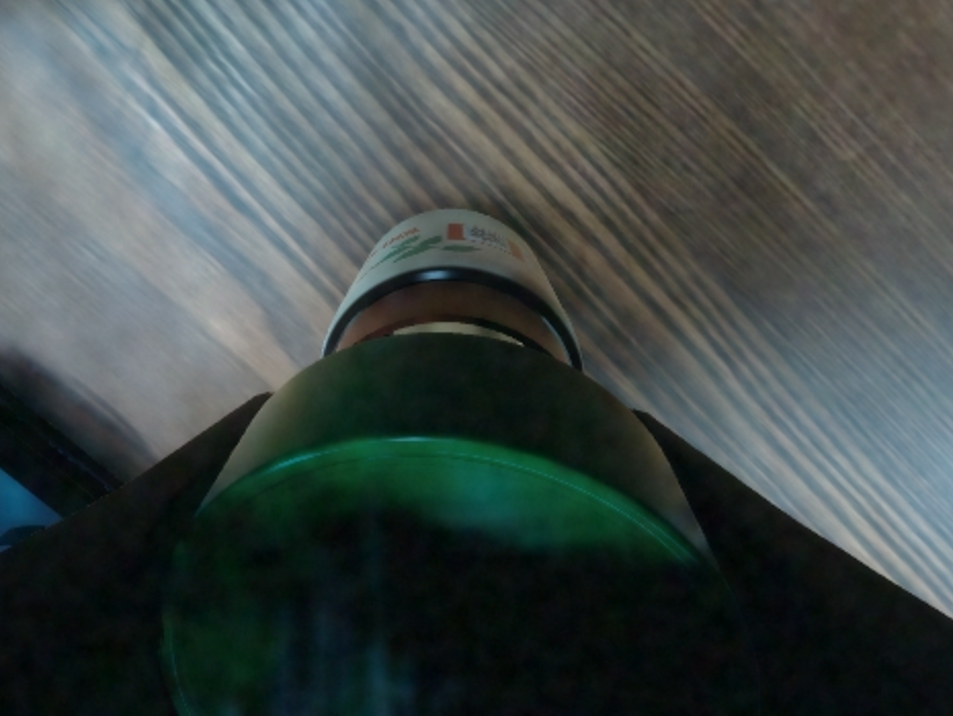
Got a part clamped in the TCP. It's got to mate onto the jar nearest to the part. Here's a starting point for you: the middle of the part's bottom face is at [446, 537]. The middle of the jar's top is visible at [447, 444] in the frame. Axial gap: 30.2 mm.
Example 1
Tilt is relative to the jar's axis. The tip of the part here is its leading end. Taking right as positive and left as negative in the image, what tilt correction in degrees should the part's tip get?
-2°

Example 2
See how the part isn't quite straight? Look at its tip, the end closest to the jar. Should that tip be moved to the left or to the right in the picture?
Left

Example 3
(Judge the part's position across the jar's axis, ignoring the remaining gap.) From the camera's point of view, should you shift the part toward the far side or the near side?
The far side

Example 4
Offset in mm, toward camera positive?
7.4 mm

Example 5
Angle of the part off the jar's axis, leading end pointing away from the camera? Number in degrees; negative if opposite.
-1
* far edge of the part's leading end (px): [441, 700]
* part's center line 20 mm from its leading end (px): [437, 690]
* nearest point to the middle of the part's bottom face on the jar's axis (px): [444, 577]
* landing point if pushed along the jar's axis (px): [449, 413]
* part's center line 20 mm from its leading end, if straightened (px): [442, 689]
